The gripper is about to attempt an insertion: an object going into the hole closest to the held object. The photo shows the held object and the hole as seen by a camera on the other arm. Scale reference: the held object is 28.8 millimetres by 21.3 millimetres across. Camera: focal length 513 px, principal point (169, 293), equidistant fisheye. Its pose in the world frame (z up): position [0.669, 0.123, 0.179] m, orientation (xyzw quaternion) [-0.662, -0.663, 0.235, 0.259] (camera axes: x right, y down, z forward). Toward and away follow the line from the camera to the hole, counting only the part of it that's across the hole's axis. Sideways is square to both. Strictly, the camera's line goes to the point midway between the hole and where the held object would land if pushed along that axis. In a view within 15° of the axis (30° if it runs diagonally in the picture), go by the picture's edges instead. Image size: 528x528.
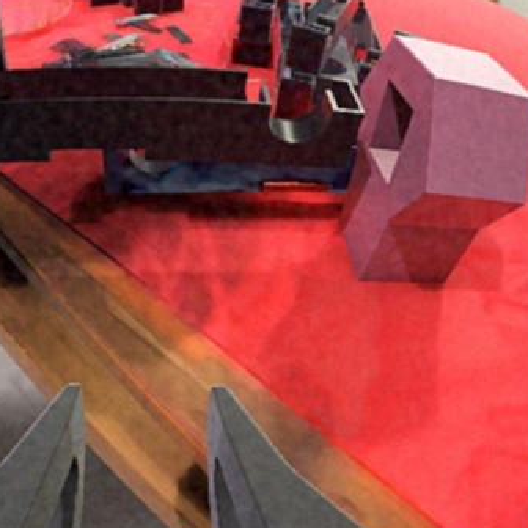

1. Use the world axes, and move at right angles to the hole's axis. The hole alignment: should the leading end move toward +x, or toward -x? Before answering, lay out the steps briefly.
Move toward the bottom of the picture ≈ 0.5 mm, along [0.49, 0.00, -0.87]
Move further from the camera ≈ -9.3 mm, along [-0.87, 0.00, -0.49]
x: 0.5 × 0.49 + -9.3 × -0.87 = 8.3 mm
Final answer: +x

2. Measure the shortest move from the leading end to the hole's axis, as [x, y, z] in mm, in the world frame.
[8.3, 0.0, 4.0]

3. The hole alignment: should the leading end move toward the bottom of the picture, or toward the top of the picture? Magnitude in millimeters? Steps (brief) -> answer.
Leading end at (346, 124), hole at (389, 130)
Gap along the axis ≈ 14.3 mm
Pushed straight in, it lands at (379, 128)
Its miss has a component of 1.4 px toward the top of the picture
Scale that way ≈ 2.51 px/mm
Offset = 1.4 / 2.51 = 0.6 mm
Final answer: 0.6 mm down

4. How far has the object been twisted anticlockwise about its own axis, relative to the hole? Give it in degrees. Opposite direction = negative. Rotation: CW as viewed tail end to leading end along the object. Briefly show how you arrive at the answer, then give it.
Across its leading end, its midline runs from (337, 151) to (357, 96)
Matched to the hole, that would run from (338, 154) to (355, 92)
So it's rolled about 9° clockwise
Final answer: -9

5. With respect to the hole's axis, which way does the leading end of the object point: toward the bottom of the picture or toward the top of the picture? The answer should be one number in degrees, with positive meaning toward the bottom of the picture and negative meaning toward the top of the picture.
0

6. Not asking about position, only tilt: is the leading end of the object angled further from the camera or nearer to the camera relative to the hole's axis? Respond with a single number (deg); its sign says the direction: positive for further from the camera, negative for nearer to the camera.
+1

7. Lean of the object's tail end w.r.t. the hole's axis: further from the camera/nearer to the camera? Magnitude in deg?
1° nearer

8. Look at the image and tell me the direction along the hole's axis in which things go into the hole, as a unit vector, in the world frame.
[0.00, 1.00, 0.00]

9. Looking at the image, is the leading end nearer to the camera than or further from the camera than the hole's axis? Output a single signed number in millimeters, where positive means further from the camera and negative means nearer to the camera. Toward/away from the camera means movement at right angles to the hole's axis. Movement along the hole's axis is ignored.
+9.3

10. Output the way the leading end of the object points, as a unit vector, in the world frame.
[-0.02, 1.00, -0.01]
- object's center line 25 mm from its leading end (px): (286, 119)
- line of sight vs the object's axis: 68°
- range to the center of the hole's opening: 20.5 cm
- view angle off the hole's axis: 64°
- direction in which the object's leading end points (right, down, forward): [1.00, 0.01, 0.05]
